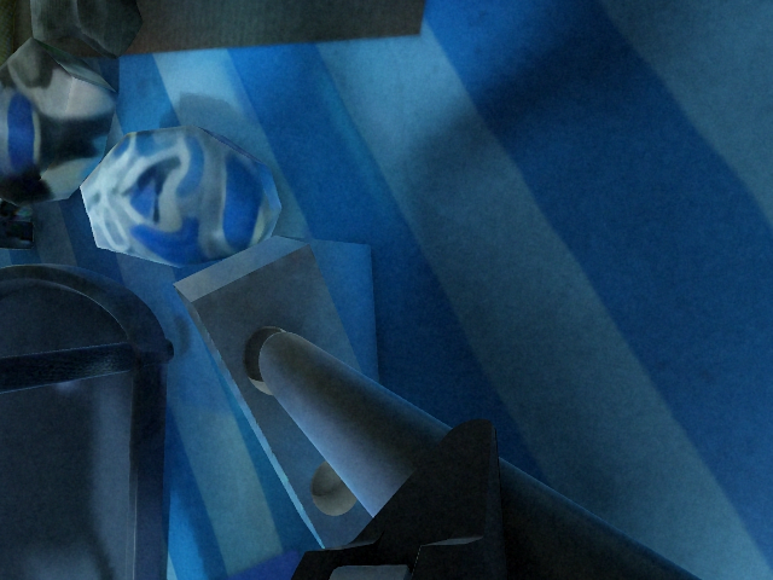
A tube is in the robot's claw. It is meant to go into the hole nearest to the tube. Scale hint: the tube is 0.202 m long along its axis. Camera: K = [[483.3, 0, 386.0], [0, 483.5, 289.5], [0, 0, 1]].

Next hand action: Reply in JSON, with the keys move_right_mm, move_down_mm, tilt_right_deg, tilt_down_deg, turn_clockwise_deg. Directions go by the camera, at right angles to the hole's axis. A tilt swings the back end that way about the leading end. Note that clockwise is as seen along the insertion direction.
{"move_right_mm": -1.8, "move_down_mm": 1.6, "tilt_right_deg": 7, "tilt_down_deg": 7, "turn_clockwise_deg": 0}
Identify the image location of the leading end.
(291, 368)
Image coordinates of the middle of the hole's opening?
(274, 361)
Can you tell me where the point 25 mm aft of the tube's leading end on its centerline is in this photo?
(308, 383)
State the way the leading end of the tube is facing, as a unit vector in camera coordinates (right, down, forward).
[-0.42, -0.07, 0.90]
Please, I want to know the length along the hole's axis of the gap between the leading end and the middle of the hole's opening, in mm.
16
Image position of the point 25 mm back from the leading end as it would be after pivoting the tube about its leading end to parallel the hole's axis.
(316, 389)
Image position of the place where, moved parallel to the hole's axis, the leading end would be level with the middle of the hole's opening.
(278, 357)
